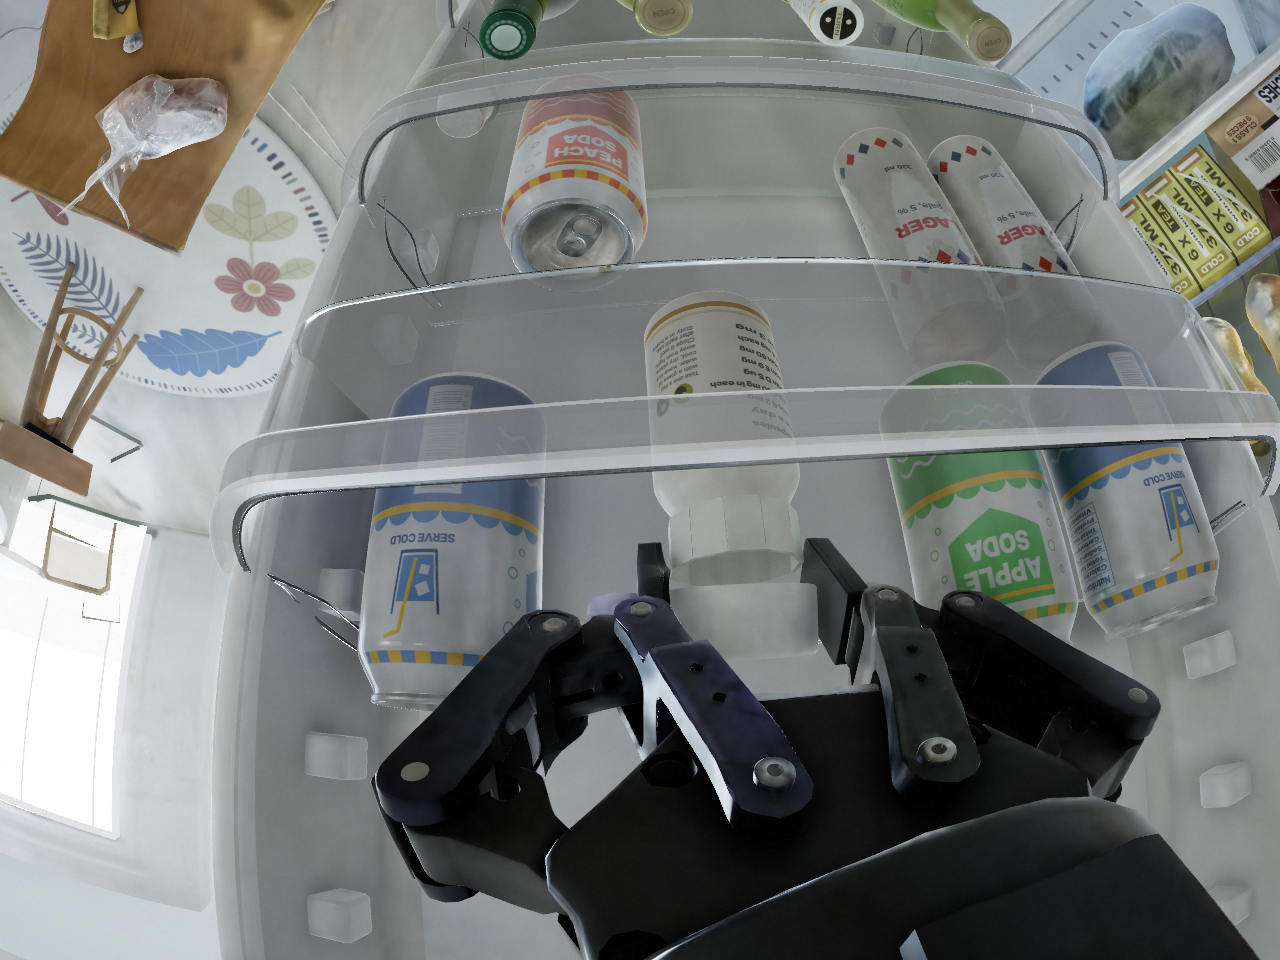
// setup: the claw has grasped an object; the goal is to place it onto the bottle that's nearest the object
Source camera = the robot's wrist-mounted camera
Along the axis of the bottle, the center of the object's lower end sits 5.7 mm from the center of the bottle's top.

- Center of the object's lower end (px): (737, 590)
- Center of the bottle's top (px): (737, 571)
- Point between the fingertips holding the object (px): (730, 570)
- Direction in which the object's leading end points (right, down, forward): [-0.01, -0.96, 0.27]
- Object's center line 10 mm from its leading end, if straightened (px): (740, 625)
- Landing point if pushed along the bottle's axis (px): (735, 570)

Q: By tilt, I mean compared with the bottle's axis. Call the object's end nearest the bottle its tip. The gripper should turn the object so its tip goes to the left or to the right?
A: So the tip goes to the left.

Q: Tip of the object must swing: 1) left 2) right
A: 1

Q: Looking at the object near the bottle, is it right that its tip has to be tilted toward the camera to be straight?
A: No
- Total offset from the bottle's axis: 0.7 mm
